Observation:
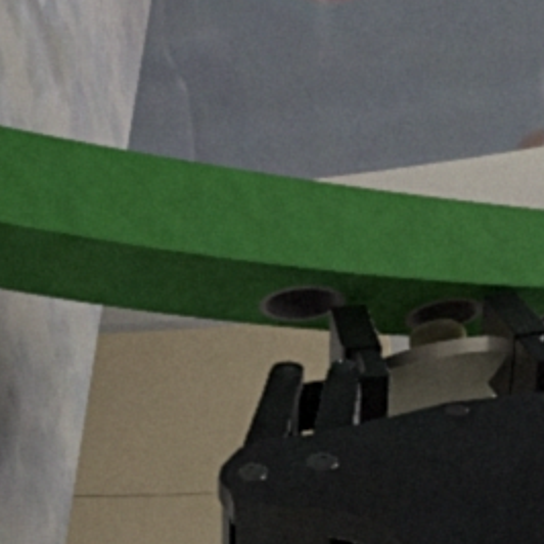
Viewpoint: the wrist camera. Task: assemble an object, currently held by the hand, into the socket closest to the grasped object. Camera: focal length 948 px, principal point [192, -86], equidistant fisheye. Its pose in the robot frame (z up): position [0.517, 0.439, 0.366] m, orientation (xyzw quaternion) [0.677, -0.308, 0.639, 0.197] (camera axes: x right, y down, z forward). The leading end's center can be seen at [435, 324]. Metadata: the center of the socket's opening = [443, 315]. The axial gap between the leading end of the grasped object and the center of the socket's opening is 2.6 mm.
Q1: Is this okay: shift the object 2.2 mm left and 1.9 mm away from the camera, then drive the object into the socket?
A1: No. That move goes the wrong way. Shift the object 2.2 mm right and 1.9 mm away from the camera. Then guide it straight in.
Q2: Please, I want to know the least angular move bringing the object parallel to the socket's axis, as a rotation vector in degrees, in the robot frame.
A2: [0, 0, 0]
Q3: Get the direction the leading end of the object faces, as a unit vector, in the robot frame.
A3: [1.00, 0.00, 0.00]
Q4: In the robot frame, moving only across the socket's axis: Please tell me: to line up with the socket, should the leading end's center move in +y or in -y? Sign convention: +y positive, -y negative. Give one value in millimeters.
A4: -1.7
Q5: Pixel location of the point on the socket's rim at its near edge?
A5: [442, 302]
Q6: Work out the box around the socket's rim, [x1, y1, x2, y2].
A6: [410, 300, 477, 329]
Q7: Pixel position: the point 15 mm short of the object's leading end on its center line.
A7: [444, 388]
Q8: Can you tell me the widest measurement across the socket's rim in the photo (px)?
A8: 69 px
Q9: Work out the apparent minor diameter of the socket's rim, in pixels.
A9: 25 px
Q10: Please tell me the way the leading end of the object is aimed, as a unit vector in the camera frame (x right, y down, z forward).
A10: [-0.01, -0.67, 0.74]
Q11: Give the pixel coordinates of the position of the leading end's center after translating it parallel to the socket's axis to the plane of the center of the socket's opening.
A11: [433, 313]
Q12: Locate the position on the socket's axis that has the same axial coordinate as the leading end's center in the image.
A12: [445, 325]
